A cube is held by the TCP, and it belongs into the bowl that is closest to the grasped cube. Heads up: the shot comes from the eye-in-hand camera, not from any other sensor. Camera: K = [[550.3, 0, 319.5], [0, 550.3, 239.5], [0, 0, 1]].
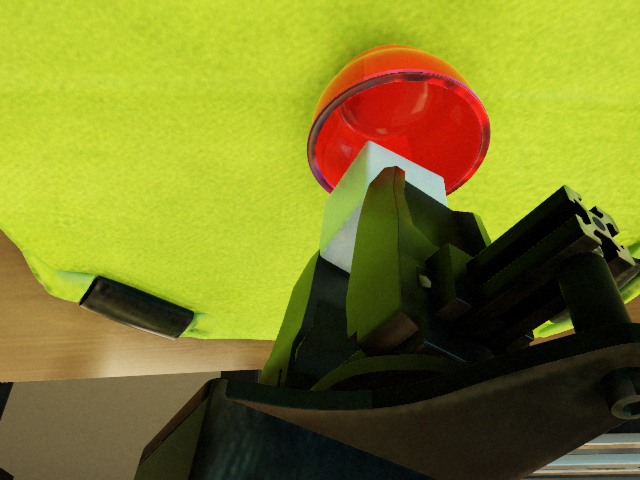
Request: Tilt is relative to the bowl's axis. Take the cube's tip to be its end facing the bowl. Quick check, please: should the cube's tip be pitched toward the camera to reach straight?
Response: Yes

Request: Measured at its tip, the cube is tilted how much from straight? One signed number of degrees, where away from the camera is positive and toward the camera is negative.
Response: +10°

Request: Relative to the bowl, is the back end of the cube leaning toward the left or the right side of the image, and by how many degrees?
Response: Toward the left side, 4 degrees

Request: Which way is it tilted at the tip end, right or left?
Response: right

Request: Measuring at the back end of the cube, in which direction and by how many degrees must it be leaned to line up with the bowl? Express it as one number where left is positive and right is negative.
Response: -4°

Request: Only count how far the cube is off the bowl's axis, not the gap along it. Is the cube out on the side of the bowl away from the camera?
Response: Yes

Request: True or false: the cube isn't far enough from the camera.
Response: False

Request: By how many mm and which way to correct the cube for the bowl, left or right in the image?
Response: 5 mm right

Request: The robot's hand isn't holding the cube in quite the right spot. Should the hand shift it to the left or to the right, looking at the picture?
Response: It should shift it to the right.
